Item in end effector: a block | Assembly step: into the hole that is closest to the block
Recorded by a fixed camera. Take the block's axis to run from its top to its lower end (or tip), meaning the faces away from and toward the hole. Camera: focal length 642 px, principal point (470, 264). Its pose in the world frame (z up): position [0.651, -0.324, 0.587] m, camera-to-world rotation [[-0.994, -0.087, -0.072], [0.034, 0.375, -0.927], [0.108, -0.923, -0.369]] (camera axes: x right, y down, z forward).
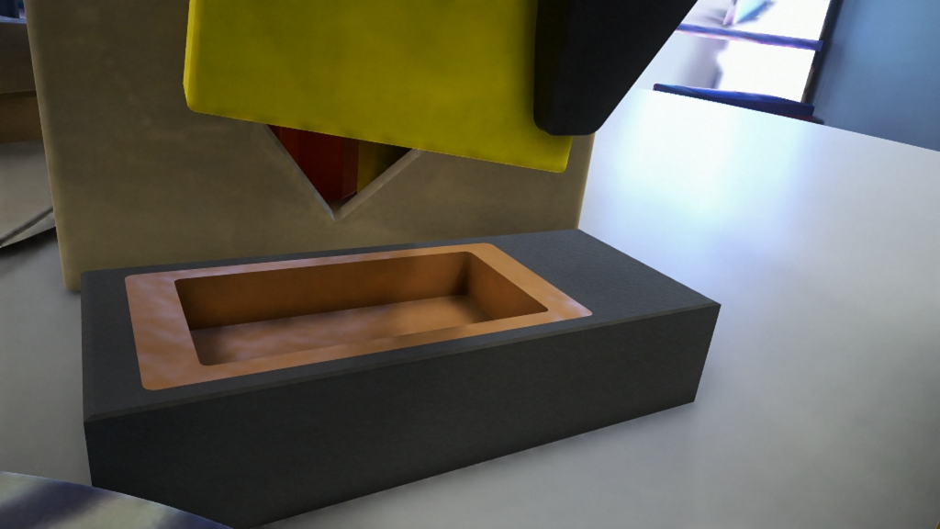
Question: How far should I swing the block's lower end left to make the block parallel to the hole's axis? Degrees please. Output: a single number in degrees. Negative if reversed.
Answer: -7
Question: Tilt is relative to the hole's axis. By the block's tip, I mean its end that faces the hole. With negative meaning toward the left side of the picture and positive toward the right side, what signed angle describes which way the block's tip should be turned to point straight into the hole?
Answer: +7°
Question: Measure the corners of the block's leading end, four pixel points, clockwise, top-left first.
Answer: (182, 89), (492, 145), (567, 175), (185, 111)
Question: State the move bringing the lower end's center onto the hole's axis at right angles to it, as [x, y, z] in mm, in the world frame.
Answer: [0.2, -0.1, 0.0]
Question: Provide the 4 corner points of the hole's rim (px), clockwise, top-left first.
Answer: (173, 279), (469, 250), (551, 310), (200, 367)
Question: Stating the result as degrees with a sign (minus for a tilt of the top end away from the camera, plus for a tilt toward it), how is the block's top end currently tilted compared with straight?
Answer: -5°
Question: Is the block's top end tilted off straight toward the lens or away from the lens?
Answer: Away from the lens, 5 degrees.
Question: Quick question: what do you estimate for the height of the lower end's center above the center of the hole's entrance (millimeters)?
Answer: 30.9
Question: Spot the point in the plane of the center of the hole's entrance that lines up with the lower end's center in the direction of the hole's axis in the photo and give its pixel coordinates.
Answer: (367, 295)
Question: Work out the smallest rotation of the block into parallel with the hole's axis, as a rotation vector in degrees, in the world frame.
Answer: [-6, 6, 0]
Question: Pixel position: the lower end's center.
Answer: (375, 132)
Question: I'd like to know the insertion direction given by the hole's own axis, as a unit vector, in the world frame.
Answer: [0.00, 0.00, -1.00]
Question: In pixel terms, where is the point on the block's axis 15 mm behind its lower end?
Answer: (391, 41)
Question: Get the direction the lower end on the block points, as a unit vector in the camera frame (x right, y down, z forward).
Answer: [-0.21, 0.94, 0.26]
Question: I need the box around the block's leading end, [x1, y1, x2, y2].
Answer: [182, 89, 567, 175]
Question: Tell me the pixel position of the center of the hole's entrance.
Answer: (366, 295)
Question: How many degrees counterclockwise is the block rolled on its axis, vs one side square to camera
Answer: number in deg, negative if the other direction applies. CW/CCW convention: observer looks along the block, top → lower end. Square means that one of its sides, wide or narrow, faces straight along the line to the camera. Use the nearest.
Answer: 17
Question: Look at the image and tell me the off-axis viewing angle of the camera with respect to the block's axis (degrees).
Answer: 84
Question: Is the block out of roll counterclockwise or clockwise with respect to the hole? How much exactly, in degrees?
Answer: 6 deg clockwise
